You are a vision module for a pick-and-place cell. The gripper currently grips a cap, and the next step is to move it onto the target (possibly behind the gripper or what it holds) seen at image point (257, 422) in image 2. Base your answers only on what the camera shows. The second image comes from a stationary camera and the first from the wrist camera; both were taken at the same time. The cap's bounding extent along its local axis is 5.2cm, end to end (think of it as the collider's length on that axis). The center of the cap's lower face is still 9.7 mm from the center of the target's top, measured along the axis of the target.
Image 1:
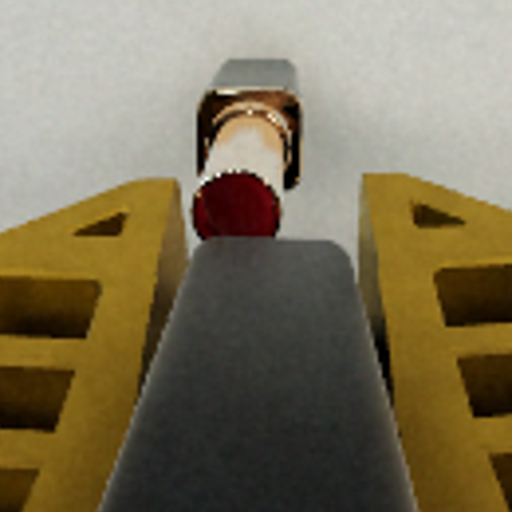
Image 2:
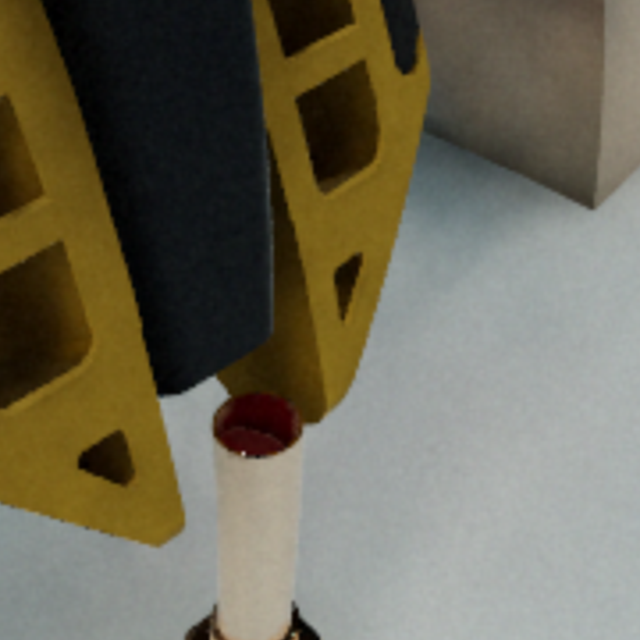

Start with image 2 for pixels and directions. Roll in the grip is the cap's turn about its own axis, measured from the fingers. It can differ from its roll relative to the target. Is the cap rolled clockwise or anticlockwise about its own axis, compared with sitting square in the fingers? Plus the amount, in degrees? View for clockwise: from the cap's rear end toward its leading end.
clockwise, 3 deg

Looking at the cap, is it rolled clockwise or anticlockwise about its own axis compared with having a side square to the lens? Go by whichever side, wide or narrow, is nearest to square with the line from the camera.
anticlockwise

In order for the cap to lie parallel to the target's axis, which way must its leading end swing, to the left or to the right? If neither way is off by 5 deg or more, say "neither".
neither

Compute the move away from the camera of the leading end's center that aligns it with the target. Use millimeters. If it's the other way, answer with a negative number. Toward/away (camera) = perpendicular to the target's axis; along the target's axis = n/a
-3

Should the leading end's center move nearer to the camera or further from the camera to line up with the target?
nearer
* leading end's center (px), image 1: [269, 314]
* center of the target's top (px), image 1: [236, 213]
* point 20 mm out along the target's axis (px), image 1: [224, 279]
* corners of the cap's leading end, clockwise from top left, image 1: [189, 234], [354, 239], [346, 389], [187, 383]
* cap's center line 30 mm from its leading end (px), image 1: [262, 470]
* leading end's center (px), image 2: [175, 326]
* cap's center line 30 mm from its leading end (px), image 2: [126, 7]
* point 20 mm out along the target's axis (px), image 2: [247, 241]
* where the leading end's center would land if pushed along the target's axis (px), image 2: [184, 405]
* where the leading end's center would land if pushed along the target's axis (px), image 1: [270, 280]
